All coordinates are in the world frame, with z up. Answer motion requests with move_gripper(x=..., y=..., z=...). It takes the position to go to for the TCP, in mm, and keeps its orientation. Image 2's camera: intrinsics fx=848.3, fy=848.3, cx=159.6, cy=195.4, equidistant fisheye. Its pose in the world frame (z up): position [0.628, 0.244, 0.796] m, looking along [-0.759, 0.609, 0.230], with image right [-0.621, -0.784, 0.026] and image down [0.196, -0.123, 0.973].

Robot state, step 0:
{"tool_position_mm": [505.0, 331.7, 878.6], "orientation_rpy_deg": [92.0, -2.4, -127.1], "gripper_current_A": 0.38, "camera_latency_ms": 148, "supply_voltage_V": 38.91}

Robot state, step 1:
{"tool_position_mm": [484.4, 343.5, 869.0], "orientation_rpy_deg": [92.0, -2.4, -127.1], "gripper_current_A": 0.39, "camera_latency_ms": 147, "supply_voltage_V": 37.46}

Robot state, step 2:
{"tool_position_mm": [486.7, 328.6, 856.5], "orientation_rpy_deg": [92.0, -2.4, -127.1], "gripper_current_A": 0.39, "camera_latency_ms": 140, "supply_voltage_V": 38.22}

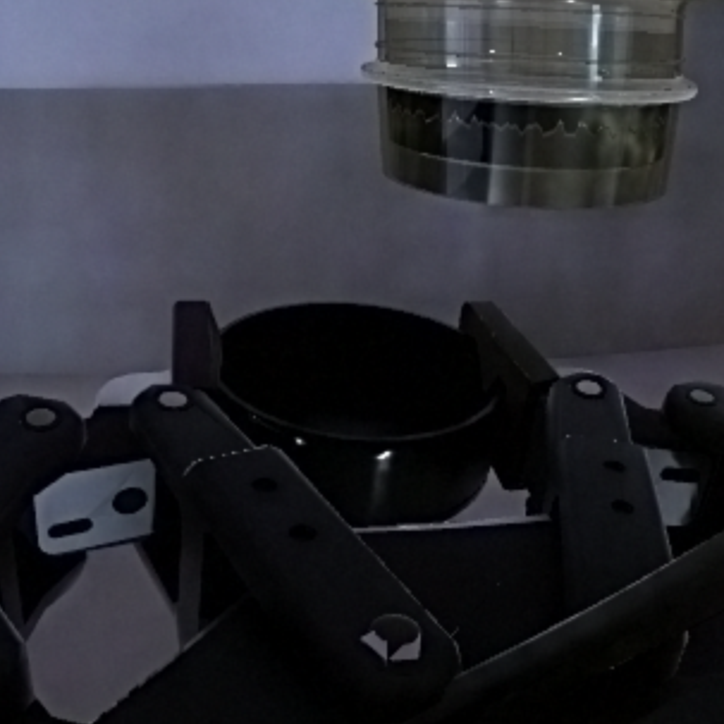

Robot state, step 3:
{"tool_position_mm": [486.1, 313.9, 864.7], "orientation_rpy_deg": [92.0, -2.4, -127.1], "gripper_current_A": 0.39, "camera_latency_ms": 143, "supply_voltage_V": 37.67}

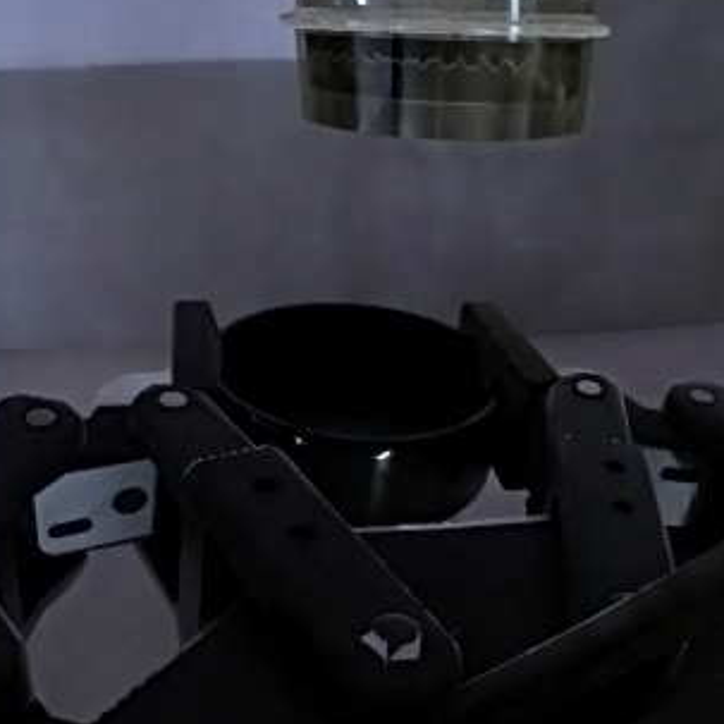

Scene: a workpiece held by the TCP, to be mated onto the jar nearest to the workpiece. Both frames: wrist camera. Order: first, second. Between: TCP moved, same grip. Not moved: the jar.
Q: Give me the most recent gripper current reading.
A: 0.39 A

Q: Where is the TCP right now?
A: [486.1, 313.9, 864.7]

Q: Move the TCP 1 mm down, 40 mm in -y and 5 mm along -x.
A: move_gripper(x=481.1, y=273.9, z=863.7)

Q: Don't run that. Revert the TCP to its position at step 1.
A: move_gripper(x=484.4, y=343.5, z=869.0)
